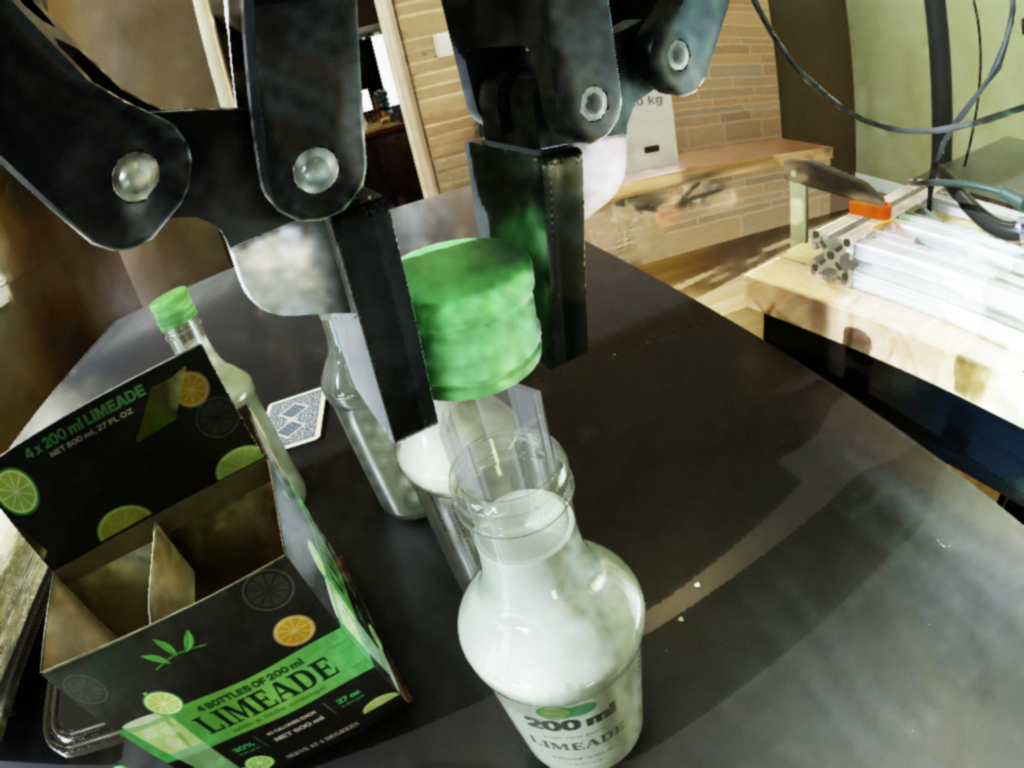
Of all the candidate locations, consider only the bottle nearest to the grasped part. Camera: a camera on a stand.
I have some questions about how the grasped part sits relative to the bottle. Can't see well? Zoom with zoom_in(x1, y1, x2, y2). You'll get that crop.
zoom_in(330, 160, 620, 450)
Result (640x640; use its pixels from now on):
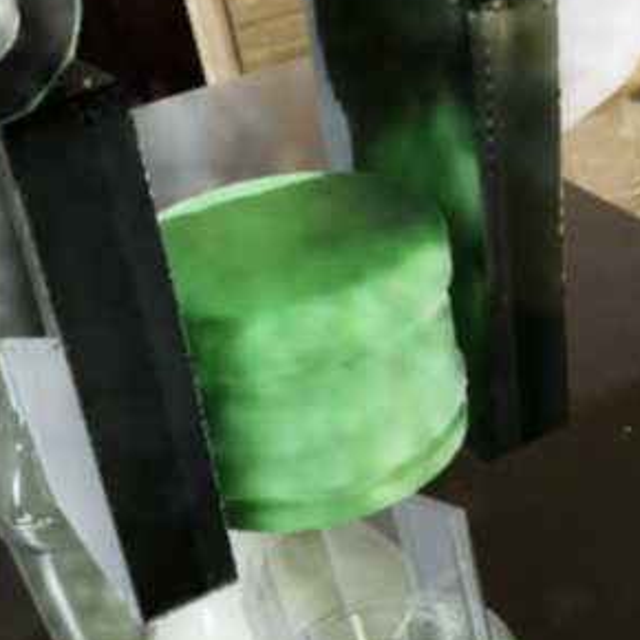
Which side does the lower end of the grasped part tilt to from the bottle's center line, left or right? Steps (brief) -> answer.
Lower end at (308, 435)
10 mm back along its center line: (285, 322)
If it were straight, that would be at (275, 321)
The difference has a component of 8.7 px right
At about 13.52 px/mm, that's 8.7 / 13.52 = 0.6 mm
Its back end leans asin(0.6 / 10) = 3° that way, so its lower end points left
Final answer: left
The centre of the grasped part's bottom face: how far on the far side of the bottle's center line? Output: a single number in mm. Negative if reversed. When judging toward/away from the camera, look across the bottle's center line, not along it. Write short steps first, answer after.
Lower end at (308, 435), bottle at (354, 557)
Gap along the axis ≈ 11.1 mm
Pushed straight on, it lands at (341, 549)
Its miss has a component of 10.9 px away from the camera
Scale that way ≈ 6.75 px/mm
Offset = 10.9 / 6.75 = 1.6 mm
Final answer: 1.6
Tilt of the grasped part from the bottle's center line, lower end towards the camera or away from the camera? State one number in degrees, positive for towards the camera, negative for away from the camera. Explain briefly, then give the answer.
If it were straight, the grasped part would be seen about 62° from end-on
It's seen about 58° from end-on
Its back end leans 62 - 58 = 4° towards the camera, so its lower end points away from the camera
Final answer: -4
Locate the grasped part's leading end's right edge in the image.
(463, 400)
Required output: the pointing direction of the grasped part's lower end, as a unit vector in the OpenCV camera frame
[0.13, 0.80, 0.58]
